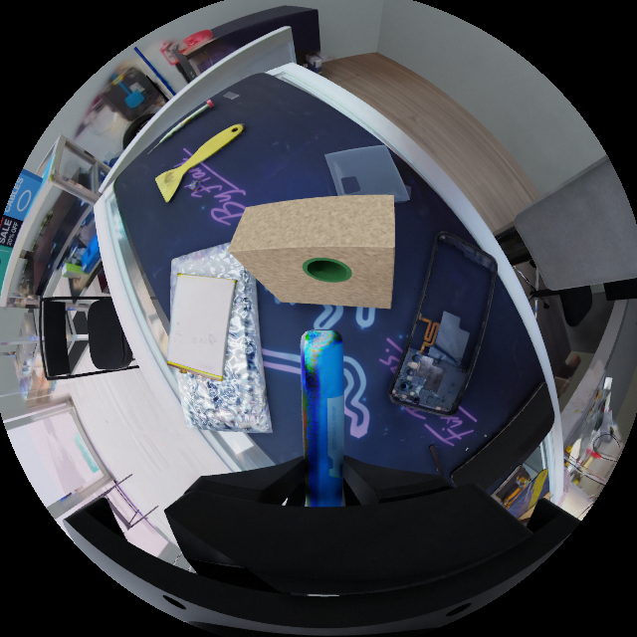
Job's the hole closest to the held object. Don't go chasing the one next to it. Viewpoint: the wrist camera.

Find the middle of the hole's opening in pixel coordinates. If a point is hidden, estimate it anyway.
[327, 271]
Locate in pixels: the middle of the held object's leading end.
[321, 329]
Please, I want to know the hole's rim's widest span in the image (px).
41 px
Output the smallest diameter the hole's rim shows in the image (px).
19 px
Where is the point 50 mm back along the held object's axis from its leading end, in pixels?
[323, 434]
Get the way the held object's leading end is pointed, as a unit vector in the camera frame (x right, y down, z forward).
[-0.01, -1.00, 0.09]
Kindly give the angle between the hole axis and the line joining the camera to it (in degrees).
62 degrees
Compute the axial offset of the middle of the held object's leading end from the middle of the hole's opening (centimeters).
2.98 cm
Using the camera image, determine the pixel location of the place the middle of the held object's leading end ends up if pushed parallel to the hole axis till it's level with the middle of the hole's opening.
[331, 271]
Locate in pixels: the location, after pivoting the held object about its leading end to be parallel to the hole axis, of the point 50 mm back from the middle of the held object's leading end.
[303, 439]
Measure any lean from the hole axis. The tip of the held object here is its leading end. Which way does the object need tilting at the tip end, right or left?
Right
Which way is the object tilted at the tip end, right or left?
Left
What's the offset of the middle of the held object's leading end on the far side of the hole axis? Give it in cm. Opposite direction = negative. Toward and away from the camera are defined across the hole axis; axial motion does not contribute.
-0.02
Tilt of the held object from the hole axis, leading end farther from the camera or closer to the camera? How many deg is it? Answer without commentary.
closer, 11 degrees
